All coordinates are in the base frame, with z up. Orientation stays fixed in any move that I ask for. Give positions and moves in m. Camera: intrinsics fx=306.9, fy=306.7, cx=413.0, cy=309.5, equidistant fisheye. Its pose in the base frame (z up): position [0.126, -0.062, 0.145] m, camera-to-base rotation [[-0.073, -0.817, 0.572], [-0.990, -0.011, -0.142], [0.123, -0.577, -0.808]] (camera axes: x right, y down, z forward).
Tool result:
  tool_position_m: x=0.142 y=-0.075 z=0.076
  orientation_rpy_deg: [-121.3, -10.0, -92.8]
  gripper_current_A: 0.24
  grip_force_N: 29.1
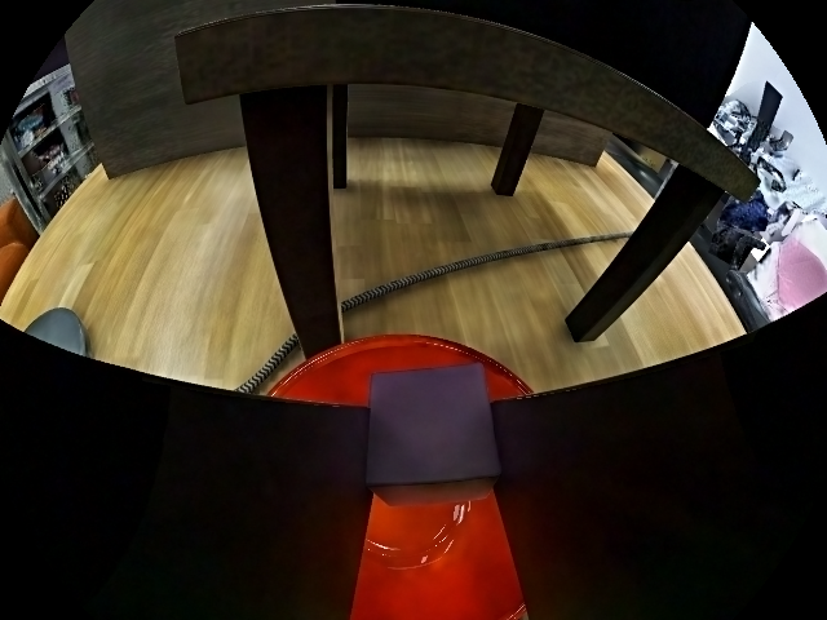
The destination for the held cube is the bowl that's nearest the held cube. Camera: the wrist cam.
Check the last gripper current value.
0.24 A

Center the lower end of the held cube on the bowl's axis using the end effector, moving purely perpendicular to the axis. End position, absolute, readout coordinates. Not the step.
x=0.132 y=-0.069 z=0.076
